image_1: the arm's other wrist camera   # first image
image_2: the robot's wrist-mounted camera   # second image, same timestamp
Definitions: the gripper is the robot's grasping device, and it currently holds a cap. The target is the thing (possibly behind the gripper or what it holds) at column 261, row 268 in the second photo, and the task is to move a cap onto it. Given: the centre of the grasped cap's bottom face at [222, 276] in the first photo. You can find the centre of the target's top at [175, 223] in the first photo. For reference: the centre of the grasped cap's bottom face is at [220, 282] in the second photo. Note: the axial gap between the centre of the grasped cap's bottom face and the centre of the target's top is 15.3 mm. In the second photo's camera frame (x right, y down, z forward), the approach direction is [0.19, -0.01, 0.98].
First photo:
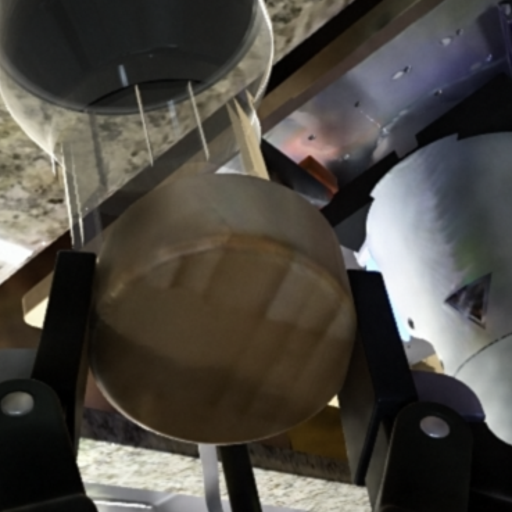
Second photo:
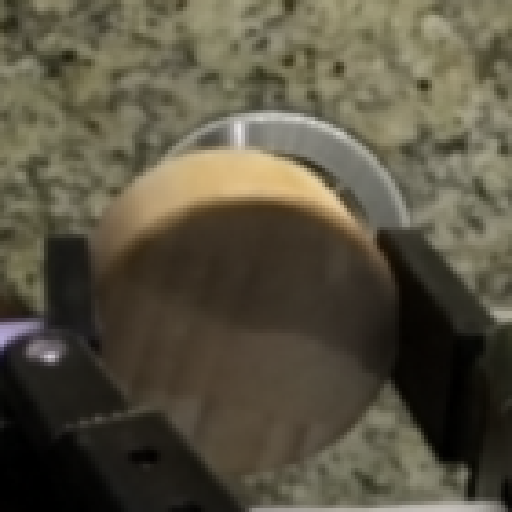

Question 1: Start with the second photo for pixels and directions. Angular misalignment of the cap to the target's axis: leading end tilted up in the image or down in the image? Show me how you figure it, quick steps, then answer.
Leading end at [220, 282]
20 mm back along its center line: [241, 335]
If it were straight, that would be at [212, 294]
The difference has a component of 42.0 px down in the image
At about 6.42 px/mm, that's 42.0 / 6.42 = 6.5 mm
Its rear end leans asin(6.5 / 20) = 19° that way, so its leading end points up in the image
So: up
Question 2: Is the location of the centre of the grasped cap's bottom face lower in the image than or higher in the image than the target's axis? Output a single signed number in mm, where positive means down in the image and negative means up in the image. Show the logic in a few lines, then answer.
Leading end at [220, 282], target at [261, 268]
Gap along the axis ≈ 15.3 mm
Pushed straight on, it lands at [225, 275]
Its miss has a component of 7.0 px down in the image
Scale that way ≈ 5.3 px/mm
Offset = 7.0 / 5.3 = 1.3 mm
So: 1.3
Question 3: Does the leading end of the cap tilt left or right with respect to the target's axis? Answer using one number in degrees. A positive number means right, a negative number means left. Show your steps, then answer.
Leading end at [220, 282]
20 mm back along its center line: [241, 335]
If it were straight, that would be at [212, 294]
The difference has a component of 28.7 px right
At about 6.48 px/mm, that's 28.7 / 6.48 = 4.4 mm
Its rear end leans asin(4.4 / 20) = 13° that way, so its leading end points left
So: -13
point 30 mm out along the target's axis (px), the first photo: [203, 348]
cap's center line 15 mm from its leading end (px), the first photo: [223, 325]
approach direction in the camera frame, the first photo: [-0.25, -0.78, 0.57]
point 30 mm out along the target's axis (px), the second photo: [257, 283]
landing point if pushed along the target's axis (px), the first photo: [206, 216]
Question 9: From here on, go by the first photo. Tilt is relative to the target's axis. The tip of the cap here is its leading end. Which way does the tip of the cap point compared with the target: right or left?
Right
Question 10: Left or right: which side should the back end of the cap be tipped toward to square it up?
Right
